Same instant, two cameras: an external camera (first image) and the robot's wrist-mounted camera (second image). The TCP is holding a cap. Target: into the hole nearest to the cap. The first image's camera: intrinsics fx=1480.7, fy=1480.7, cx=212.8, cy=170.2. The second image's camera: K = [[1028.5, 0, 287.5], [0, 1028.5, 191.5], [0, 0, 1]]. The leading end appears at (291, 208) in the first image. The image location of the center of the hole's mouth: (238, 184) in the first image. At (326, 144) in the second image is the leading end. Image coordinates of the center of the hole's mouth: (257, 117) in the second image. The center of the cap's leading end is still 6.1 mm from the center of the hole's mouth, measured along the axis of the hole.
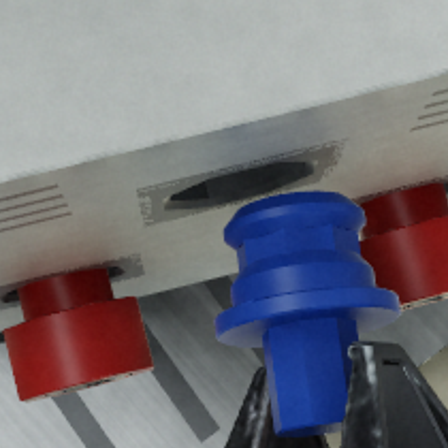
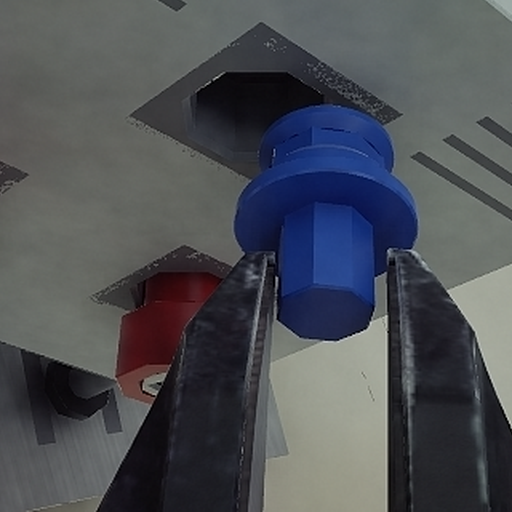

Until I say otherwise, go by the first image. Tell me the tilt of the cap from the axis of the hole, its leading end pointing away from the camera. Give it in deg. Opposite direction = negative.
6
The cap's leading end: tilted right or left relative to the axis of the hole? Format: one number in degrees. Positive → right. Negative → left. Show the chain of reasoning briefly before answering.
Leading end at (291, 208)
20 mm back along its center line: (313, 364)
If it were straight, that would be at (333, 362)
The difference has a component of 19.4 px left
At about 8.13 px/mm, that's 19.4 / 8.13 = 2.4 mm
Its rear end leans asin(2.4 / 20) = 7° that way, so its leading end points right
Final answer: 7
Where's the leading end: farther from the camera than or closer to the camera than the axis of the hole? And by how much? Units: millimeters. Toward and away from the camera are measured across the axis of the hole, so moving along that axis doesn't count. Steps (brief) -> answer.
The first image: leading end at (291, 208), hole at (238, 184)
The second image: leading end at (326, 144), hole at (257, 117)
Let g be the gap along the axis, d the offset away from the first image's camera, and s the offset to the right in the first image
s ≈ 5.9 mm
In the first image it looks 4.6 mm out along the axis: 0.98 g + 0.18 d = 4.6
In the second image it looks 9.3 mm across the axis (right is positive): -0.6 d + 0.8 s = 9.3
Solving: g = 6.1 mm, d = -7.6 mm
Final answer: 7.6 mm closer
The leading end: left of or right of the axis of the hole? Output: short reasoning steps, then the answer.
Leading end at (291, 208), hole at (238, 184)
Gap along the axis ≈ 6.1 mm
Pushed straight in, it lands at (279, 162)
Its miss has a component of 45.1 px right
Scale that way ≈ 7.71 px/mm
Offset = 45.1 / 7.71 = 5.8 mm
Final answer: Right
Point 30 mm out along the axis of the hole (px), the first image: (296, 406)
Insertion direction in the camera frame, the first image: [-0.25, -0.95, 0.19]
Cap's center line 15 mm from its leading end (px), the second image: (325, 229)
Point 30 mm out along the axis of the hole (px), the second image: (252, 311)
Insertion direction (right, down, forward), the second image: [0.00, -0.84, 0.54]
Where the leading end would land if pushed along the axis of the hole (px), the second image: (325, 108)
